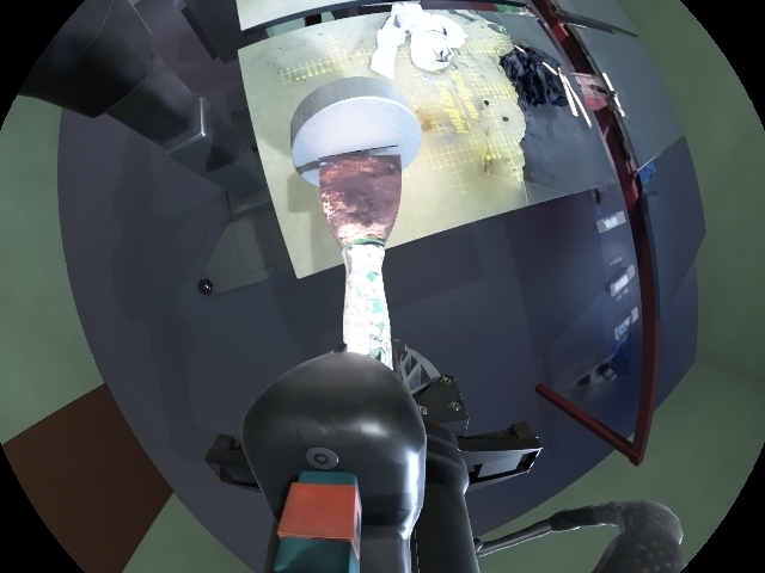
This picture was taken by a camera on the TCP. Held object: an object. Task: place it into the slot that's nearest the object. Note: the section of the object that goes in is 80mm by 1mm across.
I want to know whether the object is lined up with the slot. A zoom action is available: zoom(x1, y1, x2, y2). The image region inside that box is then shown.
zoom(230, 80, 570, 420)
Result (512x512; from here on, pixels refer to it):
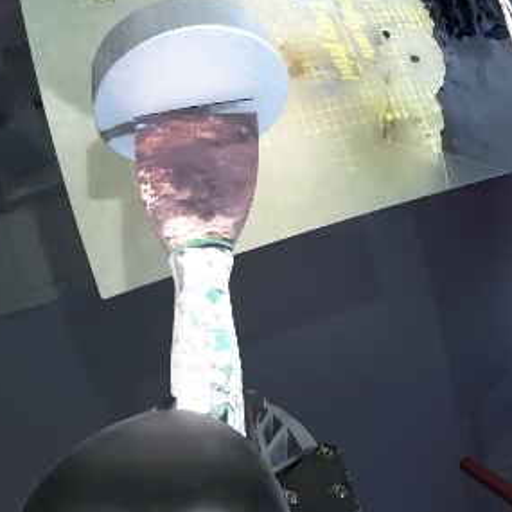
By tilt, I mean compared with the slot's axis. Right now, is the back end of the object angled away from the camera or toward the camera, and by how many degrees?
Toward the camera, 5 degrees
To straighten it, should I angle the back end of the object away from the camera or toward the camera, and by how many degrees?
Away from the camera, 5 degrees
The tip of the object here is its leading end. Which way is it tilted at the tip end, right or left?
right
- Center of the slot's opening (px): (193, 107)
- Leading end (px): (195, 114)
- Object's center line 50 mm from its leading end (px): (197, 171)
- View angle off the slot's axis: 46 degrees
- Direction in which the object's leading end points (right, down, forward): [-0.07, -0.93, 0.35]
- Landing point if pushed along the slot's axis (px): (193, 107)
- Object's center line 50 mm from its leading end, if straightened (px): (211, 173)
